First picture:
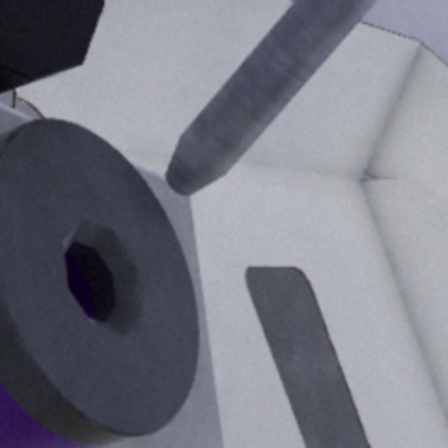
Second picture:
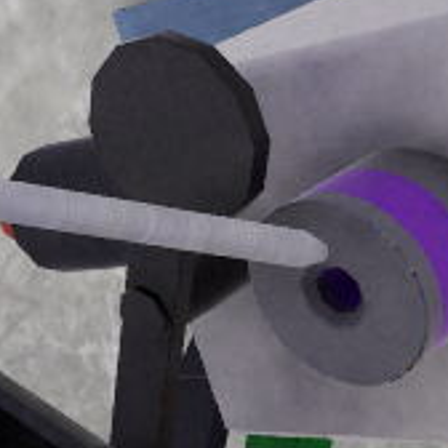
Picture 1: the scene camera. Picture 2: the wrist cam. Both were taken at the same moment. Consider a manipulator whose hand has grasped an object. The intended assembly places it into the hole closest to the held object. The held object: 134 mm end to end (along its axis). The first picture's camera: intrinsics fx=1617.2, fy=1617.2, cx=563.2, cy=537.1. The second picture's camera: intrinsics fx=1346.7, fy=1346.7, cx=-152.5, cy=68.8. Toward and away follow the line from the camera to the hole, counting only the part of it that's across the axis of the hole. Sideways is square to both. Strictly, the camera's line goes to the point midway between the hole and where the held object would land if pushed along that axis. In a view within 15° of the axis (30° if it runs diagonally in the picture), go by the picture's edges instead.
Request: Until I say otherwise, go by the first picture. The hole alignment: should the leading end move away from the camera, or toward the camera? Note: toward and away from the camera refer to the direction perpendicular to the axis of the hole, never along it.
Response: toward
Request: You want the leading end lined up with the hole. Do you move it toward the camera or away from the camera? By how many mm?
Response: toward, 8 mm
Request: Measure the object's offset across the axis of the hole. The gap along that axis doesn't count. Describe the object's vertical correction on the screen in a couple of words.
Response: Move it down
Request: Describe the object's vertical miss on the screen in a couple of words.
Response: Too far up
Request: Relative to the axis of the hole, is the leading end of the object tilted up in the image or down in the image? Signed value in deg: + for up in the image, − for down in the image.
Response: -28
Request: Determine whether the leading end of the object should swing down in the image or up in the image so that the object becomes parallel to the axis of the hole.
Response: up
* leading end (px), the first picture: (175, 187)
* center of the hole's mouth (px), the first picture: (103, 277)
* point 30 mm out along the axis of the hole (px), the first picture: (407, 180)
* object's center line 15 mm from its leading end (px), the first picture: (283, 62)
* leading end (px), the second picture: (321, 252)
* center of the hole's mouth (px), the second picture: (332, 294)
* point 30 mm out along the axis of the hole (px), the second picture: (203, 382)
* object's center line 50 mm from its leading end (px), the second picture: (21, 203)
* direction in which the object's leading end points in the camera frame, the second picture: [0.88, 0.18, 0.45]
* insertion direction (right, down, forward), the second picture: [0.77, -0.28, 0.58]
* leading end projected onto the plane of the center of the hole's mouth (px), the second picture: (343, 238)
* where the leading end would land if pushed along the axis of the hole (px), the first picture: (126, 203)
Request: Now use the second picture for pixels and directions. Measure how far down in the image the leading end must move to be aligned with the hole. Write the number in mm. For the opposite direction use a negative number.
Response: 5
